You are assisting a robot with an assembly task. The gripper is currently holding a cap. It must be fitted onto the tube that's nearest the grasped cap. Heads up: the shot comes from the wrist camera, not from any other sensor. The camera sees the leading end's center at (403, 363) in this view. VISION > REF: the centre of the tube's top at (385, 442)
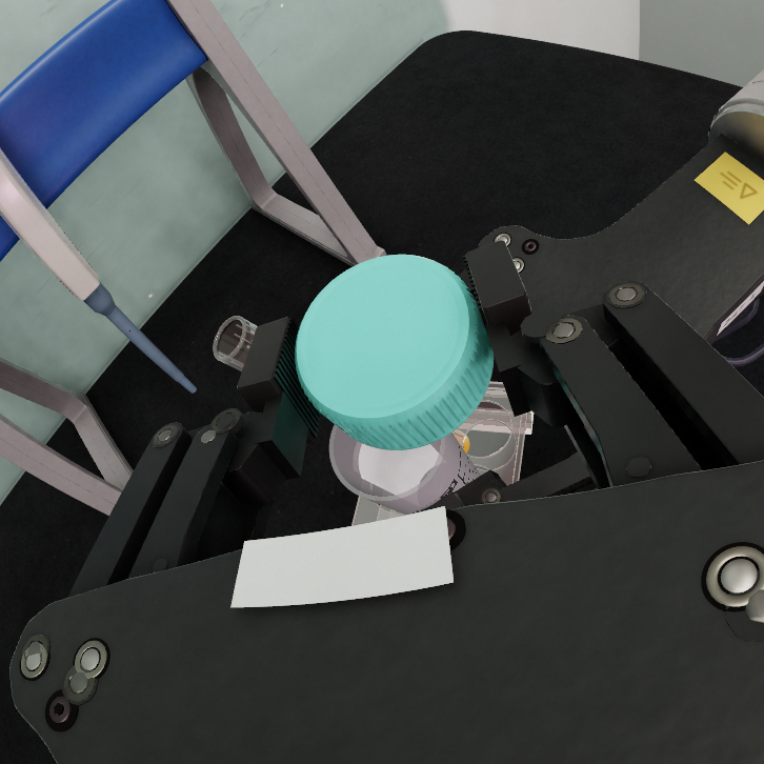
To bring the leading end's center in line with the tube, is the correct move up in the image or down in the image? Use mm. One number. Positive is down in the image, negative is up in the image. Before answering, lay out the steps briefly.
Leading end at (403, 363), tube at (385, 442)
Gap along the axis ≈ 24.9 mm
Pushed straight on, it lands at (431, 405)
Its miss has a component of 32.7 px up in the image
Scale that way ≈ 4.05 px/mm
Offset = 32.7 / 4.05 = 8.1 mm
So: 8.1
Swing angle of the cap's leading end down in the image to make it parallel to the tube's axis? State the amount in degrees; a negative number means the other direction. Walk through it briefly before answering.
Leading end at (403, 363)
10 mm back along its center line: (385, 340)
If it were straight, that would be at (388, 340)
The difference has a component of 0.2 px up in the image
At about 5.14 px/mm, that's 0.2 / 5.14 = 0.0 mm
Its rear end leans asin(0.0 / 10) = 0° that way
So: 0
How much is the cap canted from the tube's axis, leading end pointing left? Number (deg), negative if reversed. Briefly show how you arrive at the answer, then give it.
Leading end at (403, 363)
10 mm back along its center line: (385, 340)
If it were straight, that would be at (388, 340)
The difference has a component of 2.8 px left
At about 5.62 px/mm, that's 2.8 / 5.62 = 0.5 mm
Its rear end leans asin(0.5 / 10) = 3° that way, so its leading end points right
So: -3
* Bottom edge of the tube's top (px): (384, 501)
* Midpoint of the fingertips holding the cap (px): (386, 304)
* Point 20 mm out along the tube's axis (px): (355, 415)
